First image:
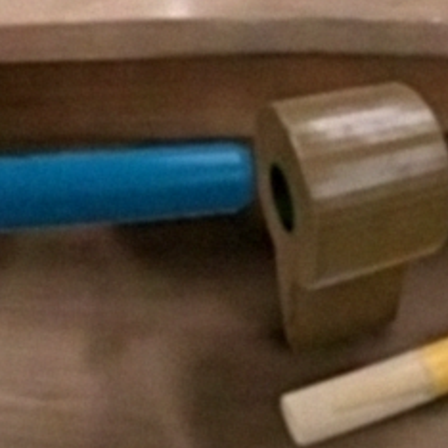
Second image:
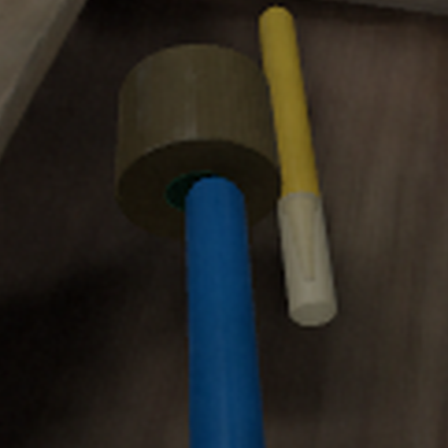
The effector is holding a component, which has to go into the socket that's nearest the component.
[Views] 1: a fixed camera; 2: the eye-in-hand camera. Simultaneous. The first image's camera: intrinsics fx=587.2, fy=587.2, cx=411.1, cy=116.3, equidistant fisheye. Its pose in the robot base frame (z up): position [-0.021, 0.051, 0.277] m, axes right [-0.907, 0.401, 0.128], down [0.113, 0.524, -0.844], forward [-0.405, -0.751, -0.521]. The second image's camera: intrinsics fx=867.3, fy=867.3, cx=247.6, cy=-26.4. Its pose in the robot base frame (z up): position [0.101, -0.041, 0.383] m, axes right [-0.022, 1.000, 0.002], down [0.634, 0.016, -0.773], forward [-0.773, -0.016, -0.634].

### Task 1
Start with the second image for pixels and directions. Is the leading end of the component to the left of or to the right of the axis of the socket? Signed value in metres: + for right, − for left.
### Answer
0.0039
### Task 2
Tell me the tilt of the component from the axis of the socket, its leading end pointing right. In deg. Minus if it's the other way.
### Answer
1
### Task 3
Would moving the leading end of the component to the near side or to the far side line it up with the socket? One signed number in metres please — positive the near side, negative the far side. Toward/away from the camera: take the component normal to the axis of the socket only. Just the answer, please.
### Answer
-0.0122
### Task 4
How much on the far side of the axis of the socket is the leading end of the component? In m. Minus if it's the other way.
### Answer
-0.0122
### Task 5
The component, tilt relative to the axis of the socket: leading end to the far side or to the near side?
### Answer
Far side
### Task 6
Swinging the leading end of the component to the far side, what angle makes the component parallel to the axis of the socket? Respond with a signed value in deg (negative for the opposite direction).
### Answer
-8
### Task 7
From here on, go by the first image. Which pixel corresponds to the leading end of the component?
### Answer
(248, 175)
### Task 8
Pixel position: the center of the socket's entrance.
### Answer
(281, 197)
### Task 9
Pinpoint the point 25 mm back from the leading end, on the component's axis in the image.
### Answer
(137, 183)
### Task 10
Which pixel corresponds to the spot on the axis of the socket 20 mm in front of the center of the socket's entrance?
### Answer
(202, 215)
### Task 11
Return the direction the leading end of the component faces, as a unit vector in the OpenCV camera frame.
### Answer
[0.84, -0.04, 0.54]
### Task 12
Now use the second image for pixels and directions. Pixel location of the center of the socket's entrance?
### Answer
(199, 193)
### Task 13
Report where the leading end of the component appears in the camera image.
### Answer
(214, 192)
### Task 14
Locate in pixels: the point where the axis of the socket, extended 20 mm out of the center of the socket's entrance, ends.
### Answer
(202, 256)
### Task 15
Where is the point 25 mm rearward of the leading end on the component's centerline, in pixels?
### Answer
(217, 270)
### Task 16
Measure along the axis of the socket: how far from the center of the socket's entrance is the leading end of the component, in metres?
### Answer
0.0092 m
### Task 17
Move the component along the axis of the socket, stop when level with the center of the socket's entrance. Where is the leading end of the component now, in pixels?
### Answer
(212, 164)
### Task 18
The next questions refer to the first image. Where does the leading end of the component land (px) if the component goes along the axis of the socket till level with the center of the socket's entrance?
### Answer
(286, 167)
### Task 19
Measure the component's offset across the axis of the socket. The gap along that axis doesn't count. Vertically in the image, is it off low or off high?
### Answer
High
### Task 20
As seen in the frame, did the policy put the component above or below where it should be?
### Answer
Above
